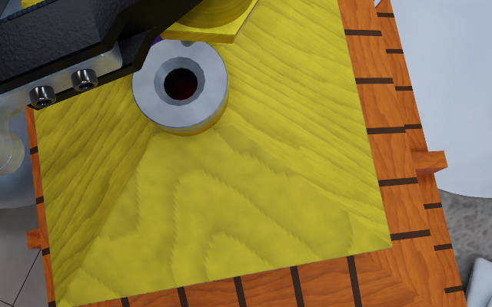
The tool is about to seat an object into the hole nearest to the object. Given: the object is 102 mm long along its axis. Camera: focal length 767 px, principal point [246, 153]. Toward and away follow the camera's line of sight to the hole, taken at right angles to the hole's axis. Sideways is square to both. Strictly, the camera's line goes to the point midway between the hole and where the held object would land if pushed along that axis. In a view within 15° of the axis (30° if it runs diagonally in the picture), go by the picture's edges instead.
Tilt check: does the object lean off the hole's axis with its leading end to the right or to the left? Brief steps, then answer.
Leading end at [187, 41]
20 mm back along its center line: [193, 10]
If it were straight, that would be at [176, 12]
The difference has a component of 17.1 px to the right
At about 3.76 px/mm, that's 17.1 / 3.76 = 4.5 mm
Its top leans asin(4.5 / 20) = 13° that way, so its leading end points to the left
Answer: left

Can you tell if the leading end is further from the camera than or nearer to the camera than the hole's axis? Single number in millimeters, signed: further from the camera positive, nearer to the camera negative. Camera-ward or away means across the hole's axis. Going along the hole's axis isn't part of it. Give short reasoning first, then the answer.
Leading end at [187, 41], hole at [179, 81]
Gap along the axis ≈ 15.5 mm
Pushed straight in, it lands at [194, 59]
Its miss has a component of 14.1 px further from the camera
Scale that way ≈ 3.03 px/mm
Offset = 14.1 / 3.03 = 4.7 mm
Answer: 4.7
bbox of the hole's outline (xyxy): [156, 58, 203, 103]
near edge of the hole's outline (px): [188, 102]
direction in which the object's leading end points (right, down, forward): [-0.16, 0.27, 0.95]
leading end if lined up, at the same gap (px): [171, 63]
